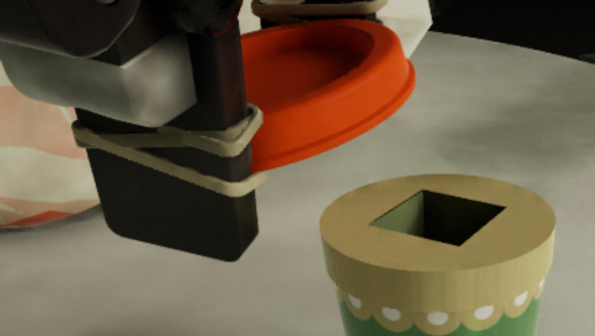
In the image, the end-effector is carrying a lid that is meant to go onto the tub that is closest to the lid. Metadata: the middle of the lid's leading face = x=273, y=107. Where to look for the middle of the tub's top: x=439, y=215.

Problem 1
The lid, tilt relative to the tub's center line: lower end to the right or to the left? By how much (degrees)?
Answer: 11.6° right

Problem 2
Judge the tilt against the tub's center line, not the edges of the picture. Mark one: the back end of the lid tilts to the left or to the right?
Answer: left

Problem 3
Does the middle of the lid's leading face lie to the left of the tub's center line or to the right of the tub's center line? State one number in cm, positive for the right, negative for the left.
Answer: -2.88

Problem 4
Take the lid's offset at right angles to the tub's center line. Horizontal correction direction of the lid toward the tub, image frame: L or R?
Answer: R

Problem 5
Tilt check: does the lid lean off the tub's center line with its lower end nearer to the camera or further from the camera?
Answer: Further

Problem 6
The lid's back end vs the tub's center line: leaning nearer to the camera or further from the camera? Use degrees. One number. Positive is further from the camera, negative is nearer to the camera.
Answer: -5.8

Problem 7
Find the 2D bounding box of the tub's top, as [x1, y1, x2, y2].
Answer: [318, 173, 555, 271]

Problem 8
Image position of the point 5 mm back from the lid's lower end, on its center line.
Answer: x=263, y=80

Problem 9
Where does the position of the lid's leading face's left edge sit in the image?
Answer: x=125, y=140

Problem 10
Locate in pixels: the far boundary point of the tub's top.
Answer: x=426, y=173

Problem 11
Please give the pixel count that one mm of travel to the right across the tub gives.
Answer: 5.0

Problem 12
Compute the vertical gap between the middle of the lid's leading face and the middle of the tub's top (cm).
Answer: 2.24

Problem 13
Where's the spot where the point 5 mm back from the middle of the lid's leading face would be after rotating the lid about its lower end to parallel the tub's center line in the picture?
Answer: x=269, y=79

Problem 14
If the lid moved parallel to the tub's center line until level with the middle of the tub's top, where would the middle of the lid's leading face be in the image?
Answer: x=289, y=222
